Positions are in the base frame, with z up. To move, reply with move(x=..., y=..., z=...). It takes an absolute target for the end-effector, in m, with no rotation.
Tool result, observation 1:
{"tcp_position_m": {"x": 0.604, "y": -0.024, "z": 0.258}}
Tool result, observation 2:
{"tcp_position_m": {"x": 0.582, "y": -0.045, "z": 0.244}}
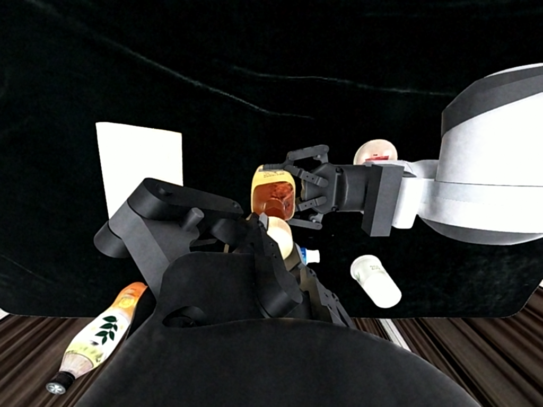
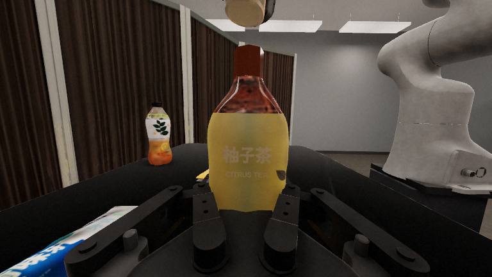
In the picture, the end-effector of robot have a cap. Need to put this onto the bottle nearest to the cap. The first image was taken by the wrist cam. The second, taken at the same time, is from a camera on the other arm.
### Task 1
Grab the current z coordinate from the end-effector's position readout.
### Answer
0.244 m

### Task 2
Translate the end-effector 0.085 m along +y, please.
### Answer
move(x=0.582, y=0.040, z=0.244)

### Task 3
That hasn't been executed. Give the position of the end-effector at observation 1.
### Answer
{"x": 0.604, "y": -0.024, "z": 0.258}
